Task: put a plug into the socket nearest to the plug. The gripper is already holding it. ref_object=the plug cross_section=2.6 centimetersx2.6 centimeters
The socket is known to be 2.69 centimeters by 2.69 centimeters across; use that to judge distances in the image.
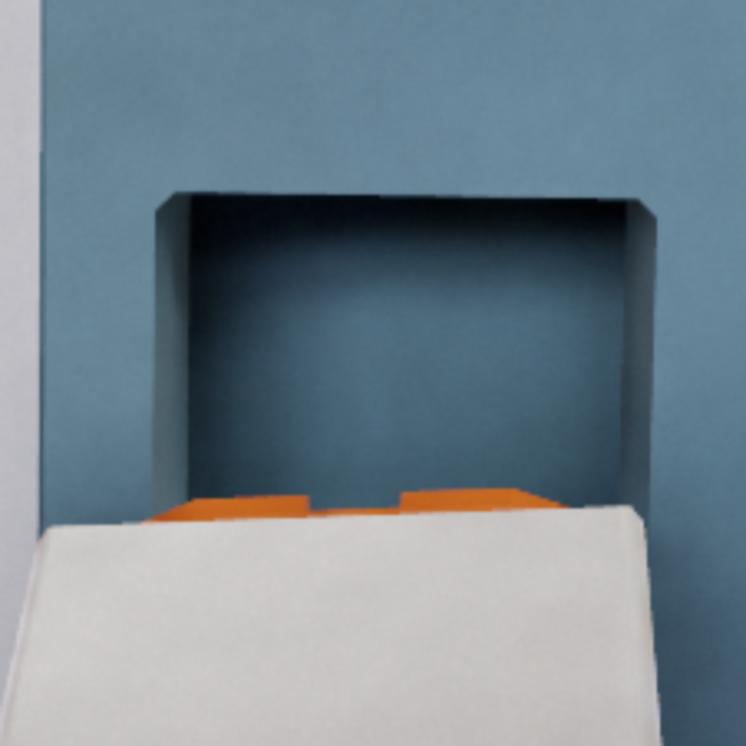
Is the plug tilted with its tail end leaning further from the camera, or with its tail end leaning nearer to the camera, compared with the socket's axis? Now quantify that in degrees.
further, 26.1 deg

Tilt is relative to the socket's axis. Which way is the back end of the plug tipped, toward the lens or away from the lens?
Away from the lens

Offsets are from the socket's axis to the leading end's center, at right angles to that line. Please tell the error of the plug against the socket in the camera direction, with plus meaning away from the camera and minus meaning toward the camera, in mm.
+3.7 mm

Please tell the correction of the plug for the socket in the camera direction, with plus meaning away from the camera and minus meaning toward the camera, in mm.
-3.7 mm

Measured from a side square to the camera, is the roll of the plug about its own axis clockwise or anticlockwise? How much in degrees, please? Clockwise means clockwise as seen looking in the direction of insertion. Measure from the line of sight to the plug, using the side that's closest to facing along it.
anticlockwise, 6.1 deg

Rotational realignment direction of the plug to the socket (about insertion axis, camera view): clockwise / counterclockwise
clockwise

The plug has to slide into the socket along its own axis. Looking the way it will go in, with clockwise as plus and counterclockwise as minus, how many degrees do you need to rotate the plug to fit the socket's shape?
+4.0°
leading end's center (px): (366, 606)
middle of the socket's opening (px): (403, 441)
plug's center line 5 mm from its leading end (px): (361, 687)
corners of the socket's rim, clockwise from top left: (155, 191), (657, 199), (644, 683), (150, 680)
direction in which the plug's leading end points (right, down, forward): [-0.02, -0.52, 0.86]
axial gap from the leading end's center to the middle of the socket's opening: 15.1 mm
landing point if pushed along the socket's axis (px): (373, 507)
